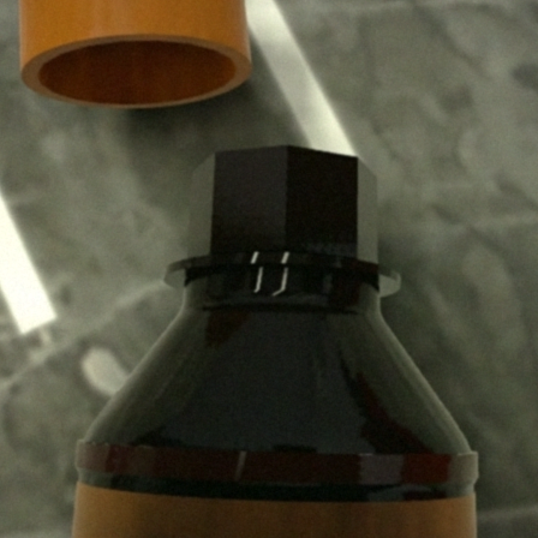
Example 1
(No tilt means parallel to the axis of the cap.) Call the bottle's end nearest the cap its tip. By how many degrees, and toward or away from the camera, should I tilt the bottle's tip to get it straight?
6 degrees, toward the camera.
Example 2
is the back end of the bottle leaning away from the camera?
no
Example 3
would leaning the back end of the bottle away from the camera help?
yes
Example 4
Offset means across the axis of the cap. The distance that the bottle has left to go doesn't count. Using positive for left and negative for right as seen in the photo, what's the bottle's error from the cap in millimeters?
-17 mm
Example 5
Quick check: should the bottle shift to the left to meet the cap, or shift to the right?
It should shift to the left.
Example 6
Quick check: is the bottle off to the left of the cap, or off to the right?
It's off to the right.
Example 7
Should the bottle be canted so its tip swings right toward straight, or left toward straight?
Left
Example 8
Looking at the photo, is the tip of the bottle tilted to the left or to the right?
To the right.
